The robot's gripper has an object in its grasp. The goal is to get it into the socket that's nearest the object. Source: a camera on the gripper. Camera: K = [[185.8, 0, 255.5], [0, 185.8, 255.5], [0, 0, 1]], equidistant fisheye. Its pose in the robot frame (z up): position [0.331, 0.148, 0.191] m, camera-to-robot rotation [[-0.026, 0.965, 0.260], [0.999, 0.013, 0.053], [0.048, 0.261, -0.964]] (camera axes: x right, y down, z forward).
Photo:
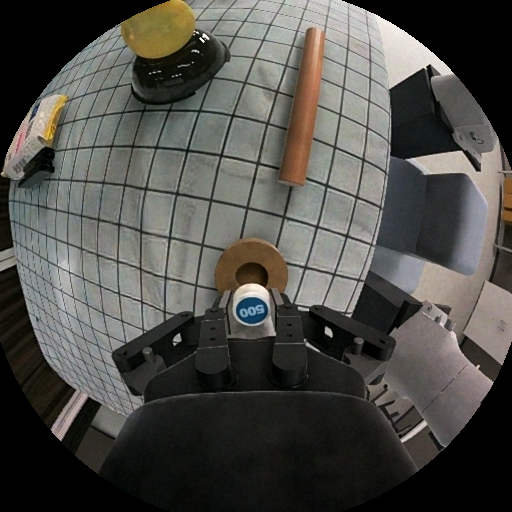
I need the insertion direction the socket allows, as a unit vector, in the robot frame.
[0.00, 0.00, -1.00]
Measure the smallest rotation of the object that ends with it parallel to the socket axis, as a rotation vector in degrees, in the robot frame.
[0, 0, 0]
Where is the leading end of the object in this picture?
(251, 300)
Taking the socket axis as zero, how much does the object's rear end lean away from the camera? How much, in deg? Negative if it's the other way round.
0
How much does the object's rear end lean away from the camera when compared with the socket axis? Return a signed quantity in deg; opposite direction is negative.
0
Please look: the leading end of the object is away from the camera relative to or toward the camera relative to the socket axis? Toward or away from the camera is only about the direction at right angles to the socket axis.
away
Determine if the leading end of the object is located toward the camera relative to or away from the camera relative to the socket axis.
away
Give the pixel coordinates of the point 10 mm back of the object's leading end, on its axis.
(251, 306)
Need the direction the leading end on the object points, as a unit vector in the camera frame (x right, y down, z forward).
[-0.04, -0.27, 0.96]
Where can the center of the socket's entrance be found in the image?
(251, 278)
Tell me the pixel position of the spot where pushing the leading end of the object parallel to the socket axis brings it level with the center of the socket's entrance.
(250, 286)
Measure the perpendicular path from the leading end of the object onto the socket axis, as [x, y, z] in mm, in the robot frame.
[-8.5, 0.6, 0.0]
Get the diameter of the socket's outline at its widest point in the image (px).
34
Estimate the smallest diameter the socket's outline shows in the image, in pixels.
31
